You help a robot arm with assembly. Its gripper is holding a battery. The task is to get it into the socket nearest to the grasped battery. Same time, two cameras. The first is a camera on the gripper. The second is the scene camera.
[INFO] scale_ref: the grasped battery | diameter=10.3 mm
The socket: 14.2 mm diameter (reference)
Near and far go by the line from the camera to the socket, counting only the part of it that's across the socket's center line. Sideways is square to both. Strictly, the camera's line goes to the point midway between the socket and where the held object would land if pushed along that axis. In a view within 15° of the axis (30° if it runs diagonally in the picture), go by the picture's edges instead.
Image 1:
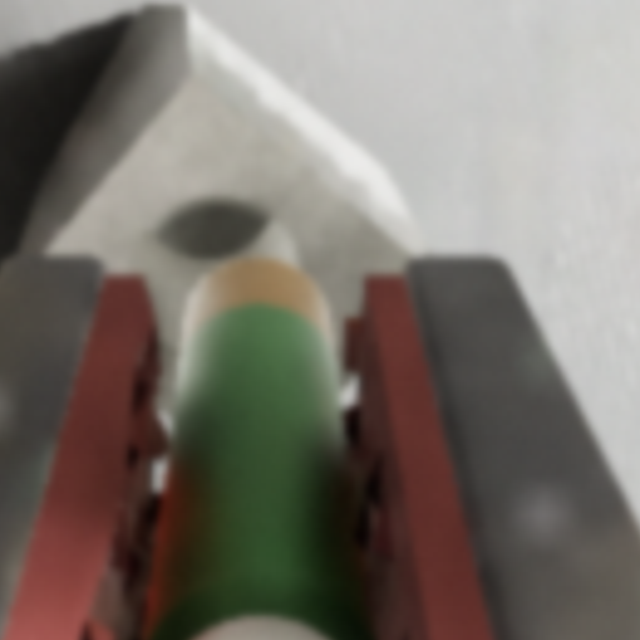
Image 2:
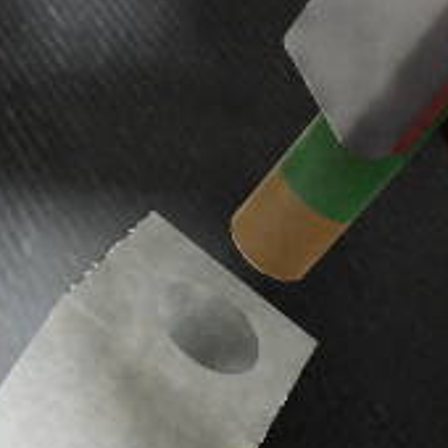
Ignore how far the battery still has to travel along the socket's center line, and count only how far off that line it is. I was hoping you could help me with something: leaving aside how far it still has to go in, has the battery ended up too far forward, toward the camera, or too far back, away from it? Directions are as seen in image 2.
forward
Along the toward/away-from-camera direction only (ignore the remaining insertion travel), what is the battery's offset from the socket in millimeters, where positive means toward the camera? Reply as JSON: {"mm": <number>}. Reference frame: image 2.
{"mm": 3.3}
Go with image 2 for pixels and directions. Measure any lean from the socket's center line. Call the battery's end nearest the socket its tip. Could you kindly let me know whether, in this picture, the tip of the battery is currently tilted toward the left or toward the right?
The tip is tilted toward the left.
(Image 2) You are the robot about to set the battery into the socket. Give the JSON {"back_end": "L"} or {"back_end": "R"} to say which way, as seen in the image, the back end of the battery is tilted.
{"back_end": "R"}
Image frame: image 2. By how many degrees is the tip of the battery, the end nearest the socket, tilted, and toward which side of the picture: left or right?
2° to the left
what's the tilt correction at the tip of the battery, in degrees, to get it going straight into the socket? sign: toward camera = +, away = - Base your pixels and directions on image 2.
-2°
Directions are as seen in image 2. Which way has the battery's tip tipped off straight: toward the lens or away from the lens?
Toward the lens, by 2°.
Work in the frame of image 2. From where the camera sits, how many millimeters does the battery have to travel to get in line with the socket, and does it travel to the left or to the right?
0.6 mm, to the right
